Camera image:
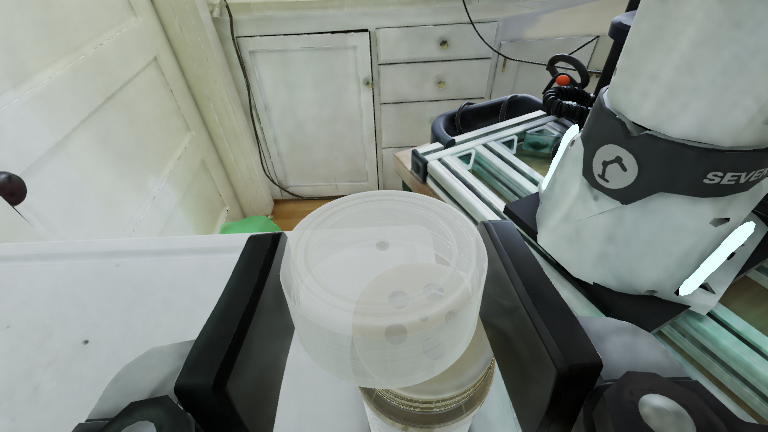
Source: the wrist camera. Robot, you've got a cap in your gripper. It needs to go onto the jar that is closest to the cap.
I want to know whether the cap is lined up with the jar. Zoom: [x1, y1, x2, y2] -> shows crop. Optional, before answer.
[210, 42, 600, 432]
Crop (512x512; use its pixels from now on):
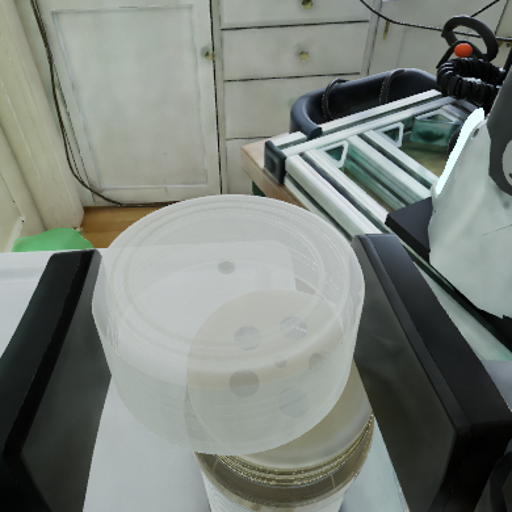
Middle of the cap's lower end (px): (230,337)
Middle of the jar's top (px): (280,360)
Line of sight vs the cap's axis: 39 degrees
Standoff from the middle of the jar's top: 0.0126 m
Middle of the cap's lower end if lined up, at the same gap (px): (282,326)
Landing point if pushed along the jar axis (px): (233,371)

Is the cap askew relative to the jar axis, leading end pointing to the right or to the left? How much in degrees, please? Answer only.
0 degrees

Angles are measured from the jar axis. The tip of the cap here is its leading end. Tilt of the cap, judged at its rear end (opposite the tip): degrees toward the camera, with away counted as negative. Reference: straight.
-6°

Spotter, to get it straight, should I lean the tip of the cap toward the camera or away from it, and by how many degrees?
Away from the camera, 6°

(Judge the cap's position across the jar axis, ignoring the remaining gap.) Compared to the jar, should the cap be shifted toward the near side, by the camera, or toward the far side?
Toward the far side, 2.5 mm.

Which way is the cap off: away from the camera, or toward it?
toward
